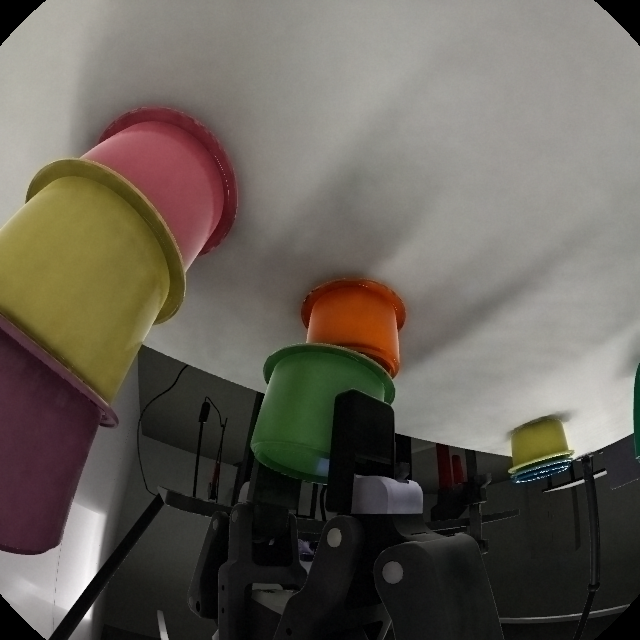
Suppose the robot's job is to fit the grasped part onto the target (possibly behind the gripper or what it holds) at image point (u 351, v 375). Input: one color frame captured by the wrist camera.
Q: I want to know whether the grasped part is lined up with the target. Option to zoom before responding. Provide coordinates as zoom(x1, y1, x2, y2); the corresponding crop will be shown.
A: zoom(170, 270, 410, 510)
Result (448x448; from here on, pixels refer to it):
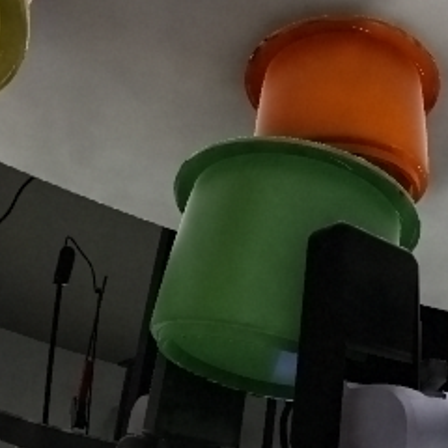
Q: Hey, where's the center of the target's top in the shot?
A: (338, 196)
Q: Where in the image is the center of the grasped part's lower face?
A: (295, 214)
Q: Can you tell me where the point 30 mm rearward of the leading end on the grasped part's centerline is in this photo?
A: (265, 341)
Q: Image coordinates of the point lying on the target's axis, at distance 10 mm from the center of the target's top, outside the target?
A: (336, 235)
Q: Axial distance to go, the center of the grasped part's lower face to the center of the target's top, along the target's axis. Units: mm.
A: 6 mm
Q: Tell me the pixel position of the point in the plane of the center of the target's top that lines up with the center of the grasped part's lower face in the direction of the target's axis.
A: (297, 192)
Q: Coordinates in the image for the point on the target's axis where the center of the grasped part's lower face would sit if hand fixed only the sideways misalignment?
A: (337, 218)
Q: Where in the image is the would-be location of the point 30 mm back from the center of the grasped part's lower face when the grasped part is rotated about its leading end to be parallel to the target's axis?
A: (283, 347)
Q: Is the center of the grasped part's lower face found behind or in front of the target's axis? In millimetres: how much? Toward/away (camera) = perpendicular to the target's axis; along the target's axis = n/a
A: in front, 1 mm
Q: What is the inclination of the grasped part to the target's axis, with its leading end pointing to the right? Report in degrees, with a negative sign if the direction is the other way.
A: 7
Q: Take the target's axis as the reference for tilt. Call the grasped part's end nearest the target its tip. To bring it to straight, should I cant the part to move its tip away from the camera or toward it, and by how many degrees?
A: Tip toward the camera, 5°
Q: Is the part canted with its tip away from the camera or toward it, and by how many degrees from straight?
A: Tip away from the camera, 5°
